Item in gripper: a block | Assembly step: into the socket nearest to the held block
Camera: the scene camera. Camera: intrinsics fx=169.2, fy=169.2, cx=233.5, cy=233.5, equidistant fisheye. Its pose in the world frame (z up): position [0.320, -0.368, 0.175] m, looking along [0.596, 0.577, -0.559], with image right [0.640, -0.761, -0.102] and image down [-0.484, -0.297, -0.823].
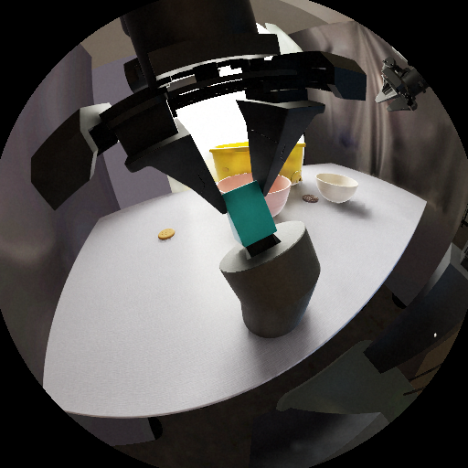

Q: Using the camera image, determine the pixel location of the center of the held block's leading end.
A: (253, 236)
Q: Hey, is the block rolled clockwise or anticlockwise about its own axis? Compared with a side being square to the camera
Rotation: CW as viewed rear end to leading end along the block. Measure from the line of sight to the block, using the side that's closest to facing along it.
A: anticlockwise
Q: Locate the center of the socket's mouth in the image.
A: (260, 243)
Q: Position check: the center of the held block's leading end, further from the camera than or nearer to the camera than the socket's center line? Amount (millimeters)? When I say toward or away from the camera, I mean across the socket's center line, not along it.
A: Hard to tell from this view: probably between 9 mm nearer and 3 mm further. A closer look or another angle would help.
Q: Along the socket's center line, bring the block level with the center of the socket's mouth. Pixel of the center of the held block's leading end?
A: (258, 244)
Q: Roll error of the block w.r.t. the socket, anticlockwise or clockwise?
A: anticlockwise
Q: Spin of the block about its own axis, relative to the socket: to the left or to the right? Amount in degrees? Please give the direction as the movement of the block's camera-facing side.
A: 12° right
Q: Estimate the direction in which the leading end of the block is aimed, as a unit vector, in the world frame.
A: [-0.08, -0.48, -0.88]
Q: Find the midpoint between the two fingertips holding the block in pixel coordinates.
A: (240, 203)
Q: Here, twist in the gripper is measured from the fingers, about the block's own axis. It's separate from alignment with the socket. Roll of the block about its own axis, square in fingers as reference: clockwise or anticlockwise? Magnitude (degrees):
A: 1° anticlockwise
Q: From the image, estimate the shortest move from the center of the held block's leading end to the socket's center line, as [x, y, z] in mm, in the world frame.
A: [1.2, -1.4, 0.8]
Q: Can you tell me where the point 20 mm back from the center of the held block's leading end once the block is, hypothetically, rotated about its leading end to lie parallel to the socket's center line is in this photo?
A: (242, 215)
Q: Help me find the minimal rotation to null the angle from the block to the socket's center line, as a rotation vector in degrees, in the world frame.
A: [-2, -4, 2]
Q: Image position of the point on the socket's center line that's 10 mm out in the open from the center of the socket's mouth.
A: (255, 233)
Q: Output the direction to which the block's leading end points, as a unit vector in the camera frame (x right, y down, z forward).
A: [0.40, 0.90, 0.17]
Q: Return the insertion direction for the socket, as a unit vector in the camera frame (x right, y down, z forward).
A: [0.48, 0.86, 0.18]
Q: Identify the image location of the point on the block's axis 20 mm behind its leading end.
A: (244, 214)
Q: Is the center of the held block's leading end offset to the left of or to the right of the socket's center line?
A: left
